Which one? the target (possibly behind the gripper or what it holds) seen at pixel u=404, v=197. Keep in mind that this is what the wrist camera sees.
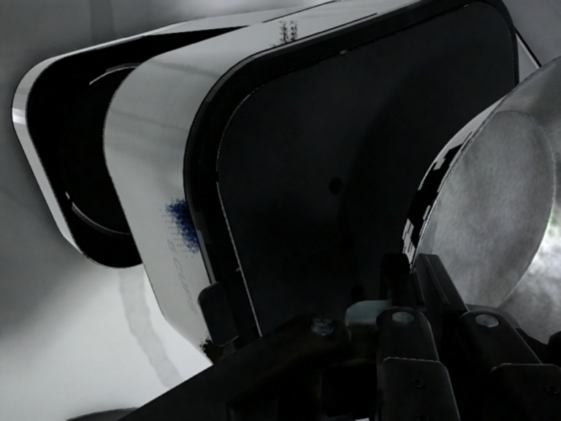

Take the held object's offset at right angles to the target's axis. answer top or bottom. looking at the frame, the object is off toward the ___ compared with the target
bottom
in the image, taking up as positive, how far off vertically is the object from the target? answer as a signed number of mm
-3.0 mm
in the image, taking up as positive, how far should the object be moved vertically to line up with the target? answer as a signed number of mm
+3.0 mm
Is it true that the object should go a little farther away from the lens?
No
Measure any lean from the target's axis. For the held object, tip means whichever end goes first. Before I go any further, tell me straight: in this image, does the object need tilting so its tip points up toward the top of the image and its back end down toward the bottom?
No
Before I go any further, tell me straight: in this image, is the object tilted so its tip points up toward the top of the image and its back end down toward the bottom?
Yes
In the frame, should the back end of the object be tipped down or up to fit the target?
up
